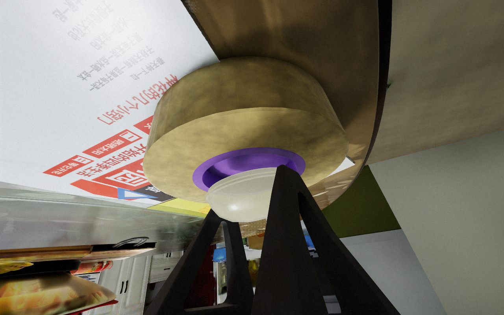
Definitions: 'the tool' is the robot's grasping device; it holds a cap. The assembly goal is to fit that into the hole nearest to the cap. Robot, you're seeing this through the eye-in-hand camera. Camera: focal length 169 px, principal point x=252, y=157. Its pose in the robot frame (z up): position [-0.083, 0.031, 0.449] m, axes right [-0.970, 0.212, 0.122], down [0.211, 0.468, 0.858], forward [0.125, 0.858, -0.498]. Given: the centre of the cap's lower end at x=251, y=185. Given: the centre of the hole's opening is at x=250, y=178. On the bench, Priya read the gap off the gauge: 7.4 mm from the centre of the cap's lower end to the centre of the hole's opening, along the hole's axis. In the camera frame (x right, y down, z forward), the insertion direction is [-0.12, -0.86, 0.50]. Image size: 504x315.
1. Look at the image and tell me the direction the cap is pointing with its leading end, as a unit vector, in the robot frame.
[0.08, -0.09, -0.99]
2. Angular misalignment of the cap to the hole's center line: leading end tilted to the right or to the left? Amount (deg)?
5° left
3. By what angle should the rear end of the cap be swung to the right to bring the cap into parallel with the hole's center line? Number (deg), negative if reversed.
-5
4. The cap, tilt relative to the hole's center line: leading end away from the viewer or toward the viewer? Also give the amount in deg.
4° toward
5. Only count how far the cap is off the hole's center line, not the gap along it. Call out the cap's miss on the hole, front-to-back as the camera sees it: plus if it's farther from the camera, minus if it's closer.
-5 mm
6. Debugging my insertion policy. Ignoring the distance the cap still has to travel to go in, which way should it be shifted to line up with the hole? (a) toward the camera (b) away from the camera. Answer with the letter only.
b
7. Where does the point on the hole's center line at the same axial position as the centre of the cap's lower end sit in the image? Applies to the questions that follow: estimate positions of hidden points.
x=251, y=188
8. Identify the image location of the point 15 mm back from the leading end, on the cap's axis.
x=256, y=209
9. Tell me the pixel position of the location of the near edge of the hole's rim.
x=247, y=154
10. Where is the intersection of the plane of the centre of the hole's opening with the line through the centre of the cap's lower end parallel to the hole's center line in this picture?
x=250, y=175
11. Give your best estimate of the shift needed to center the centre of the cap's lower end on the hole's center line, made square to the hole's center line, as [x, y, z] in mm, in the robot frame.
[0.9, 4.8, 0.0]
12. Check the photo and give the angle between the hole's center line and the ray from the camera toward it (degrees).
67
